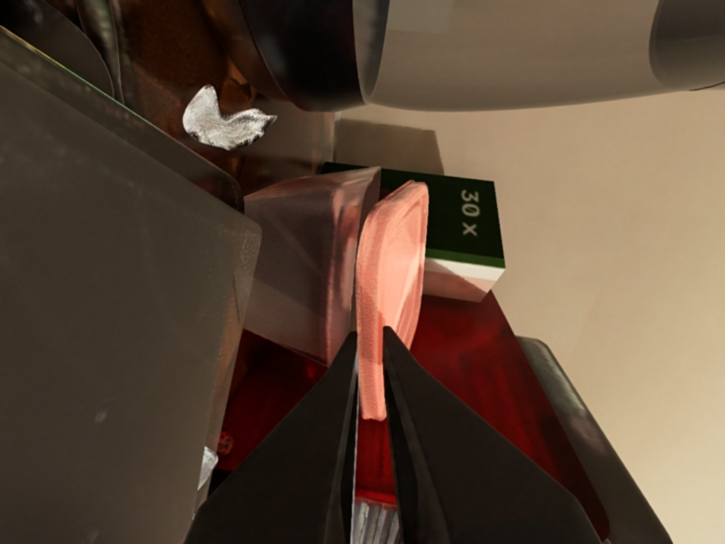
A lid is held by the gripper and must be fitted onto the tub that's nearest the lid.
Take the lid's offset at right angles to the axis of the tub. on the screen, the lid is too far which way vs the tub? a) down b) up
a

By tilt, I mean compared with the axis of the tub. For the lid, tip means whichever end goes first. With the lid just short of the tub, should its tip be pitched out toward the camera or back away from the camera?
Out toward the camera

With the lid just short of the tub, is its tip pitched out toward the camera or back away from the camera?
Back away from the camera
